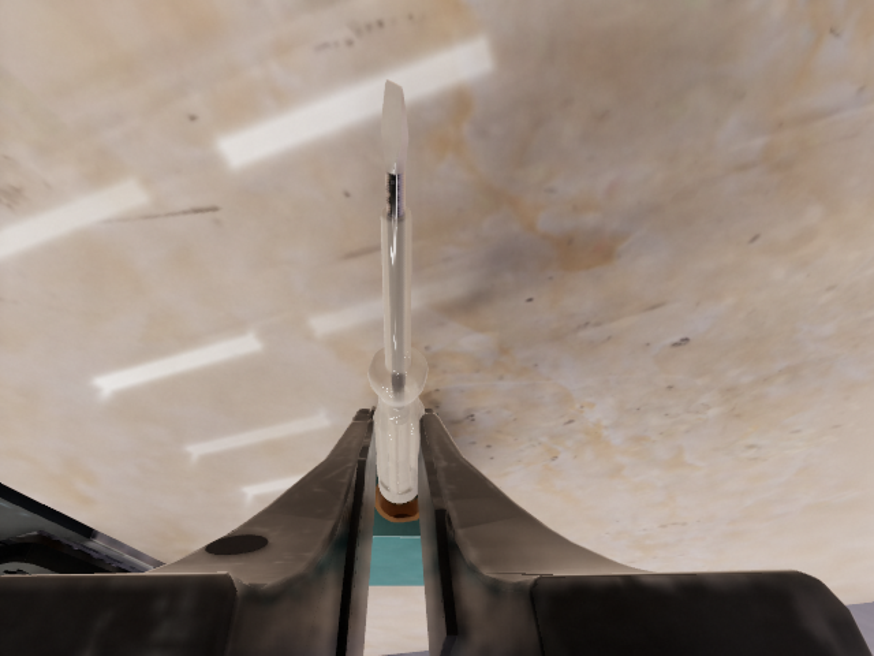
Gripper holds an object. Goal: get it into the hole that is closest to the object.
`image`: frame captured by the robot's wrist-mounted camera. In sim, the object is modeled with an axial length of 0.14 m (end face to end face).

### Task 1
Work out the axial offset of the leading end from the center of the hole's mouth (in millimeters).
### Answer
1.2 mm
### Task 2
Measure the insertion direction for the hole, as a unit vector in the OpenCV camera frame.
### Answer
[-0.04, 0.70, 0.71]
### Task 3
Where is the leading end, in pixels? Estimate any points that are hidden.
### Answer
(400, 489)
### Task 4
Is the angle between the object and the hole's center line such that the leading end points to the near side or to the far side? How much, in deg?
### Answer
Far side, 5°
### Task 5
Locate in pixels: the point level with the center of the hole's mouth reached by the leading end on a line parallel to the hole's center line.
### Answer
(400, 491)
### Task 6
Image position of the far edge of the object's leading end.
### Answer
(399, 472)
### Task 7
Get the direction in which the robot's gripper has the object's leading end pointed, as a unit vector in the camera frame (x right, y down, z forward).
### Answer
[-0.05, 0.64, 0.77]
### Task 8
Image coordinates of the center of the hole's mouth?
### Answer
(401, 496)
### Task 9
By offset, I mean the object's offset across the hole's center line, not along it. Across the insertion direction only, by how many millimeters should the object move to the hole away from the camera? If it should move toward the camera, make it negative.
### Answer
-2.1 mm
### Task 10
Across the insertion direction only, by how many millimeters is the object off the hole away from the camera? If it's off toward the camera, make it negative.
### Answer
+2.1 mm
